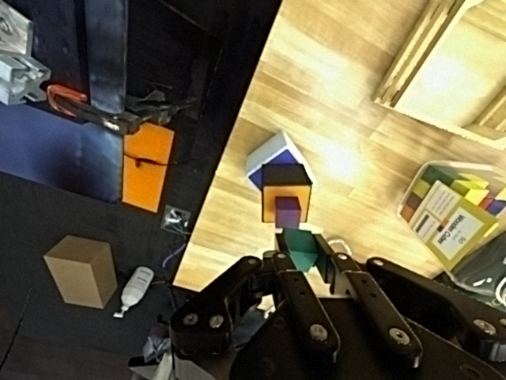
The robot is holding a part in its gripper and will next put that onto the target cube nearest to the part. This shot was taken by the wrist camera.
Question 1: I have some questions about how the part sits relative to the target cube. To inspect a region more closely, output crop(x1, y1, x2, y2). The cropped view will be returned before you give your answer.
crop(240, 200, 340, 300)
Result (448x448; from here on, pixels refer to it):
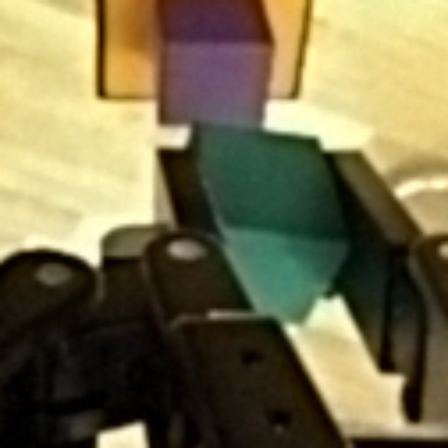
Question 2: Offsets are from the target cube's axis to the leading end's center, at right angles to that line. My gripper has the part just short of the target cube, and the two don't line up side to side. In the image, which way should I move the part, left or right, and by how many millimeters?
Left, 2 mm
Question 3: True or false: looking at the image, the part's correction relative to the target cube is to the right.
False
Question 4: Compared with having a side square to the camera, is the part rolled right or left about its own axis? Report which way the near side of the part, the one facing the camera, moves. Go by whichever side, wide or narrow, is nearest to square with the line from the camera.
right
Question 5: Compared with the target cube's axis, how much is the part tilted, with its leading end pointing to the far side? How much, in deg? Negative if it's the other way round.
-3
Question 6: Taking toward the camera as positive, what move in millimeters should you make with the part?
-2 mm
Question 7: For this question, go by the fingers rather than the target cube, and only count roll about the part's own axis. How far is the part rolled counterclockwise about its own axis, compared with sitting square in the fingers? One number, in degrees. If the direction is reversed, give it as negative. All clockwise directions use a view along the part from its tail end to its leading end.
-10
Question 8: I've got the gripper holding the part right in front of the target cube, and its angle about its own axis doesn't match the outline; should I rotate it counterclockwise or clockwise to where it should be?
Rotate it 10° counterclockwise.
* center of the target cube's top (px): (215, 88)
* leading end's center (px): (239, 169)
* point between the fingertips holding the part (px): (256, 195)
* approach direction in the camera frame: [0.04, -0.53, 0.85]
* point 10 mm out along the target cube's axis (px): (221, 118)
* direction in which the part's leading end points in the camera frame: [0.03, -0.57, 0.82]
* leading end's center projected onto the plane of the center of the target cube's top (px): (222, 80)
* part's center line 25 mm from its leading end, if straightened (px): (259, 274)
